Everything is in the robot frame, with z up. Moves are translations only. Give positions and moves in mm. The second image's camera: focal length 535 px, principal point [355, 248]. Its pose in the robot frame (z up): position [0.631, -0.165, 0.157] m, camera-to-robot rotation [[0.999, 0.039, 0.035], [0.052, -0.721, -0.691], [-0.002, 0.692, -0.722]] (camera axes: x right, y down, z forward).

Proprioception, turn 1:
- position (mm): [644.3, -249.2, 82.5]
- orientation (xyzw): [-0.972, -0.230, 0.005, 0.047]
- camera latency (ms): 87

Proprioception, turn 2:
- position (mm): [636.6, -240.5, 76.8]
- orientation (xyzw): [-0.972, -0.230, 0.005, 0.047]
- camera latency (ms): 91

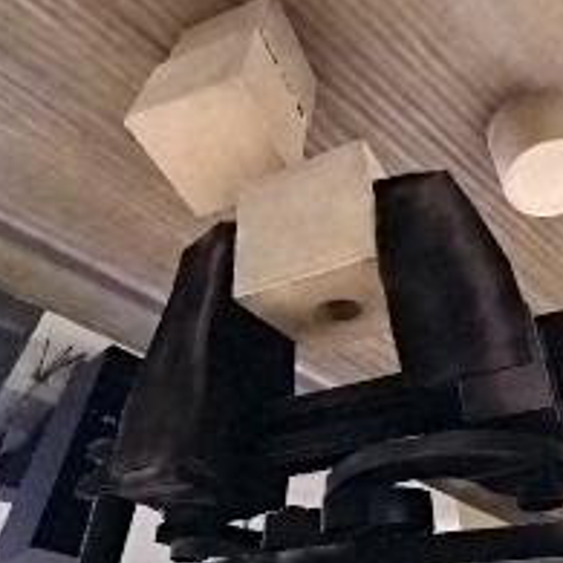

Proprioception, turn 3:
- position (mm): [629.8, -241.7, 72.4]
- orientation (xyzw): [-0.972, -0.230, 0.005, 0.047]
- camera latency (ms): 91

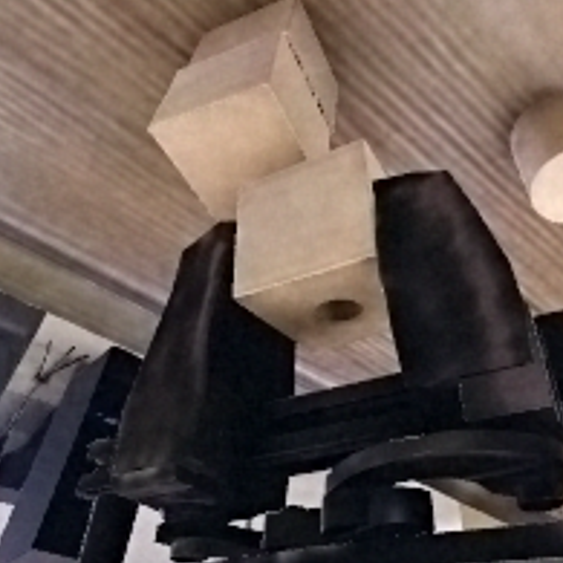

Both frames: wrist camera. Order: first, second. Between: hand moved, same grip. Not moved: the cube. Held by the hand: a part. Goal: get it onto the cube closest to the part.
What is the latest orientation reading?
[-0.972, -0.230, 0.005, 0.047]
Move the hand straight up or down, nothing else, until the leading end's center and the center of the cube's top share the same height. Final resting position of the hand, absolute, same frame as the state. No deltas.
[629.8, -241.7, 65.3]
